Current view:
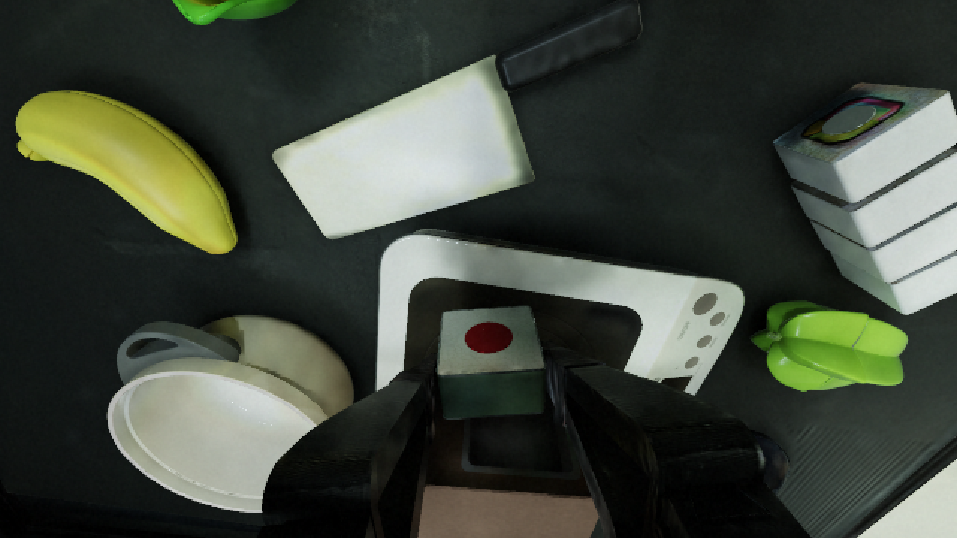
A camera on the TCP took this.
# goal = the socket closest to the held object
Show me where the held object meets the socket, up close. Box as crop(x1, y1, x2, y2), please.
crop(320, 218, 640, 538)
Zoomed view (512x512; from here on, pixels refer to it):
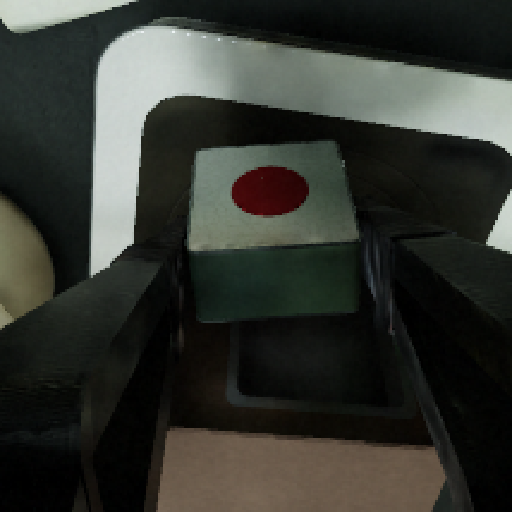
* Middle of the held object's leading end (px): [274, 257]
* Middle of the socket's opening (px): [316, 328]
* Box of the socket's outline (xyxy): [236, 264, 406, 408]
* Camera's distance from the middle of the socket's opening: 16.7 cm
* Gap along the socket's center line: 13.4 mm
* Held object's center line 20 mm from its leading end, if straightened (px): [282, 196]
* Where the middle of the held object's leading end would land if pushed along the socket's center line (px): [268, 294]

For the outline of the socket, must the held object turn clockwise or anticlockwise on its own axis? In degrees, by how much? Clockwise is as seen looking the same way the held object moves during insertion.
Clockwise, 3°

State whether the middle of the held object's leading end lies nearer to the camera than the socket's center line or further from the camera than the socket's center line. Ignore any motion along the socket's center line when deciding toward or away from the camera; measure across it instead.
Further

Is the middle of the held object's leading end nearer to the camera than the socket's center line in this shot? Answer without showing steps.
No

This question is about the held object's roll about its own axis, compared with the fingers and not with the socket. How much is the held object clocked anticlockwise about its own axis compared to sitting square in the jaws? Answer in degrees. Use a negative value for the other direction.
-1
